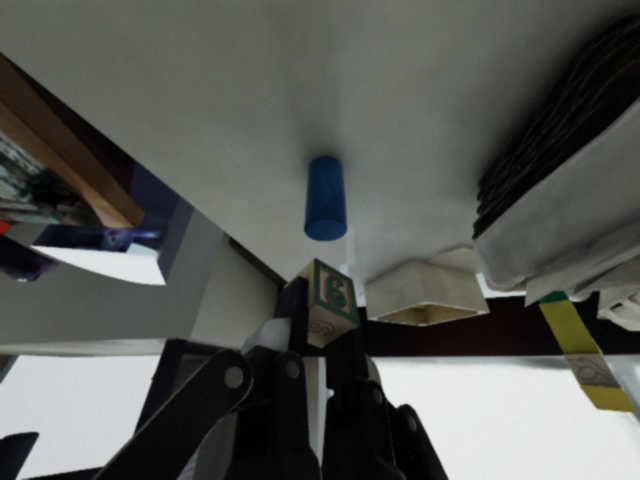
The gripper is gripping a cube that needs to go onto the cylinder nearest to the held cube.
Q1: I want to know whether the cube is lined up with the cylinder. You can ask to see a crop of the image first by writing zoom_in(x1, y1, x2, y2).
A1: zoom_in(220, 180, 410, 370)
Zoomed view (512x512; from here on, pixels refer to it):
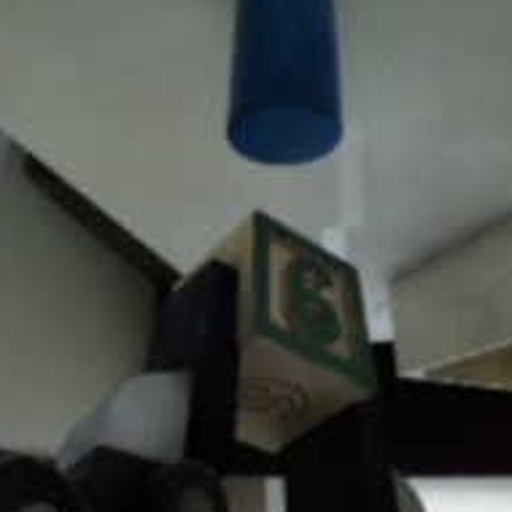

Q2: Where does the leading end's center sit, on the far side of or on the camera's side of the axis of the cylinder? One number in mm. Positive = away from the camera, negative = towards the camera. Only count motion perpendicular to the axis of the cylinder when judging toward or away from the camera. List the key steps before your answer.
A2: Leading end at [264, 275], cylinder at [284, 138]
Gap along the axis ≈ 34.0 mm
Pushed straight on, it lands at [266, 150]
Its miss has a component of 11.6 px away from the camera
Scale that way ≈ 2.16 px/mm
Offset = 11.6 / 2.16 = 5.4 mm
Answer: 5.4

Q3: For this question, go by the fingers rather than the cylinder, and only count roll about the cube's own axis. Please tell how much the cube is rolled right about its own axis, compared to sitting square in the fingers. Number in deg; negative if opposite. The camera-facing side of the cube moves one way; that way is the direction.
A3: 1

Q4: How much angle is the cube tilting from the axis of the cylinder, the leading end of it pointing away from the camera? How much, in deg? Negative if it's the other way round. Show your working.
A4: If it were straight, the cube would be seen about 70° from end-on
It's seen about 49° from end-on
Its tail end leans 70 - 49 = 21° towards the camera, so its leading end points away from the camera
Answer: 21

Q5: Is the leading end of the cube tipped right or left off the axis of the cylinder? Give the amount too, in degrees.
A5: 1 degree left

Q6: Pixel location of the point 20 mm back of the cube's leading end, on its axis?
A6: [264, 352]

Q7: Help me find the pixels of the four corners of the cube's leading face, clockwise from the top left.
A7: [173, 283], [254, 206], [357, 268], [272, 332]

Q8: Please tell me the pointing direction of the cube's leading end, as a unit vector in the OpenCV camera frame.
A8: [-0.01, -0.61, 0.79]

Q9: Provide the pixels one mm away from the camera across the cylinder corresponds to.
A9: 2.2

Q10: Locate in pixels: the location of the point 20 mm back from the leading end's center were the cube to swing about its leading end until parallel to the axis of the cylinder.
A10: [263, 367]

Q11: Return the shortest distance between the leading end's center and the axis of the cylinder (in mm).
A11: 7.1
